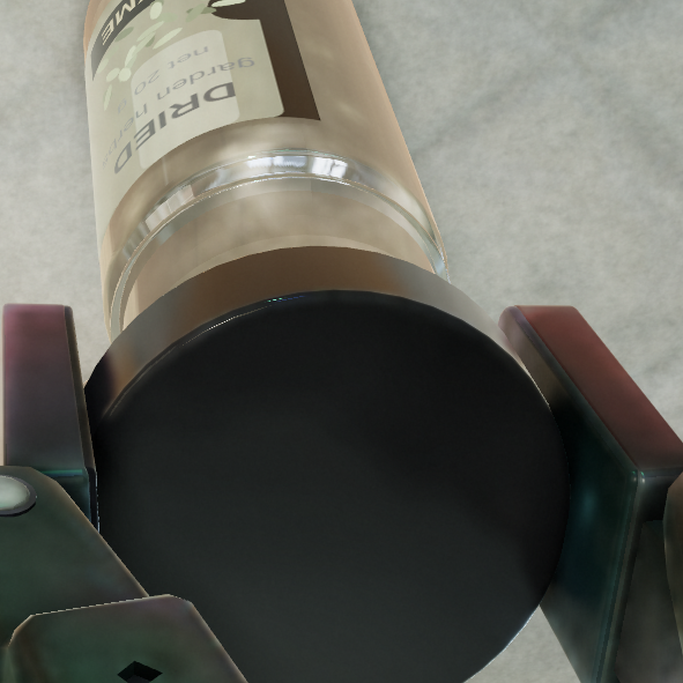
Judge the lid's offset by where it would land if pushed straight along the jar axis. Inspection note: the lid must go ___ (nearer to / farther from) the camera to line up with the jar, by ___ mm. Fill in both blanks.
Farther from, 11.1 mm
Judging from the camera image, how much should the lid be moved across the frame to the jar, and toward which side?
1.0 mm toward the right
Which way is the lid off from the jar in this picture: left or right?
left
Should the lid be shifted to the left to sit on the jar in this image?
No
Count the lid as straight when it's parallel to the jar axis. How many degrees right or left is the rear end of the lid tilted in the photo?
4° right.
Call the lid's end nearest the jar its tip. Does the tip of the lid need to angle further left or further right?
Further right
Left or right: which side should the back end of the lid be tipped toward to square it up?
Left
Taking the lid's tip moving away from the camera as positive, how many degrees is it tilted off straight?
11°
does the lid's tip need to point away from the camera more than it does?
no
